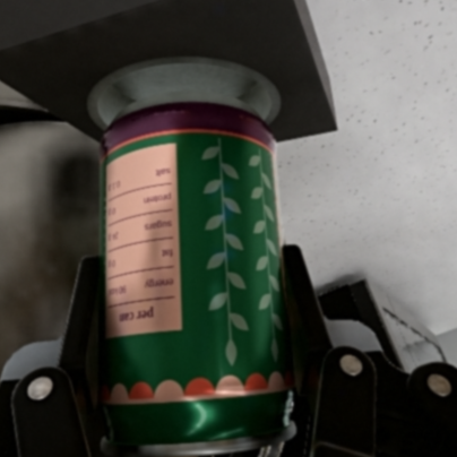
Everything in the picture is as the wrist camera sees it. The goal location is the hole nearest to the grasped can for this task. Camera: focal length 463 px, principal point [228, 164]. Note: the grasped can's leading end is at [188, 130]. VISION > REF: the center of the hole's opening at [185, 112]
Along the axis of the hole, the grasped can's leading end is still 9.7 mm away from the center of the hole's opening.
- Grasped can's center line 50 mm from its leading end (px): [193, 278]
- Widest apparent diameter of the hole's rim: 173 px
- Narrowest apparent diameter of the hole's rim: 83 px
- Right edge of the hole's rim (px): [270, 110]
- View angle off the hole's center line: 62°
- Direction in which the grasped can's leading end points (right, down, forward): [-0.07, -0.91, 0.40]
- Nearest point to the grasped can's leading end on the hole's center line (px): [186, 136]
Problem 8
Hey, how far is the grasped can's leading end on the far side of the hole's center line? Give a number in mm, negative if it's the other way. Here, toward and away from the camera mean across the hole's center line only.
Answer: -4.4
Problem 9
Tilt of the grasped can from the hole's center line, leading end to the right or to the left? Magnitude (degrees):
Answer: 0°
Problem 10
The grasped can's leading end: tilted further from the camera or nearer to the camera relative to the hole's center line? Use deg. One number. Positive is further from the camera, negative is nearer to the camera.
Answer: +2
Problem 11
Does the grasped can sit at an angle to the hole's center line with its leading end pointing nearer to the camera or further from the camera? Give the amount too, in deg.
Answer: Further, 2°
